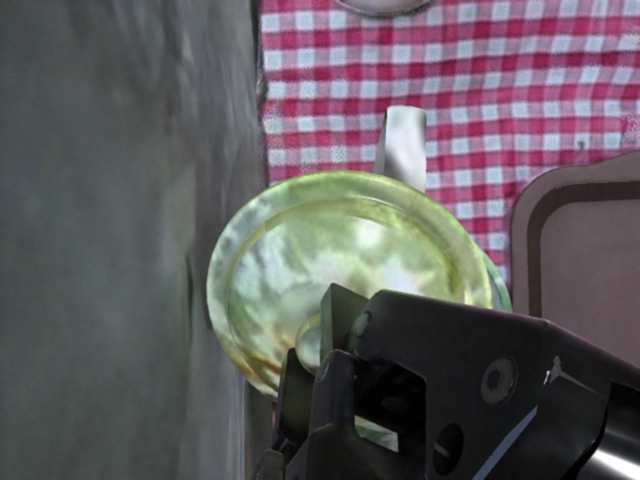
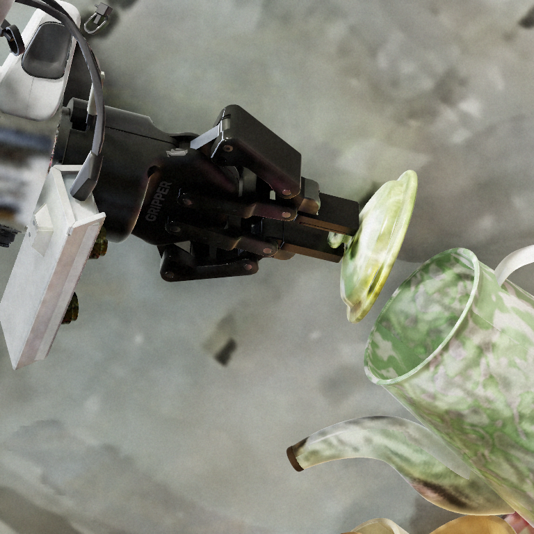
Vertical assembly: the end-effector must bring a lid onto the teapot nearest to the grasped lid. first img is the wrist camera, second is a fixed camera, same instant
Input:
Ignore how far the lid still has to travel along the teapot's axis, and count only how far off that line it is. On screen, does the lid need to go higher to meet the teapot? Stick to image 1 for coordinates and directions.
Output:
No
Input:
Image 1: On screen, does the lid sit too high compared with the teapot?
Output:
Yes
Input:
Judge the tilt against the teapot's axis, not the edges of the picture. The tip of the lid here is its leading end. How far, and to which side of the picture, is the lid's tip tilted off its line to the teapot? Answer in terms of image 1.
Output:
8° to the right
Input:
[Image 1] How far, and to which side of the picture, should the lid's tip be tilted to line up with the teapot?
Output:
8° to the left
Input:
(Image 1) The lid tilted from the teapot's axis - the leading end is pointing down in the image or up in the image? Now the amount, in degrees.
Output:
18° up
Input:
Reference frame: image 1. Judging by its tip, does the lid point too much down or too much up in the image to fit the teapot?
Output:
up
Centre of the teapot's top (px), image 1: (395, 326)
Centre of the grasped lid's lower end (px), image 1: (344, 304)
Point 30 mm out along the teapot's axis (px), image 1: (405, 341)
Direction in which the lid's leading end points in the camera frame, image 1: [0.16, -0.32, 0.93]
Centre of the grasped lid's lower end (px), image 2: (384, 247)
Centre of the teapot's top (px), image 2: (419, 314)
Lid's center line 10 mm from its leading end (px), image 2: (369, 241)
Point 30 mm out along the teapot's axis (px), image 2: (382, 285)
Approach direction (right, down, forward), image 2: [0.74, 0.57, 0.35]
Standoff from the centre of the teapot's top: 35.5 mm
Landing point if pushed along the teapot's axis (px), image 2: (428, 282)
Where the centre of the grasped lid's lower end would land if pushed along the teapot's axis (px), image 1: (342, 293)
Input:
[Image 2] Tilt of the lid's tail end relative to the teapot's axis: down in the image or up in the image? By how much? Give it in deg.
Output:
16° down
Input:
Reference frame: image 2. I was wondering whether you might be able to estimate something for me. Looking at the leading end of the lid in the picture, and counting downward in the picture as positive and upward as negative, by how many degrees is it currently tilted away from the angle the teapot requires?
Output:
-16°
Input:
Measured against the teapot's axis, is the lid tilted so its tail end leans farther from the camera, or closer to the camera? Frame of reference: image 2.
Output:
Farther
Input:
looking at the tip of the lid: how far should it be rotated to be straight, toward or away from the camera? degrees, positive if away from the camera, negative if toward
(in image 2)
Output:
+13°
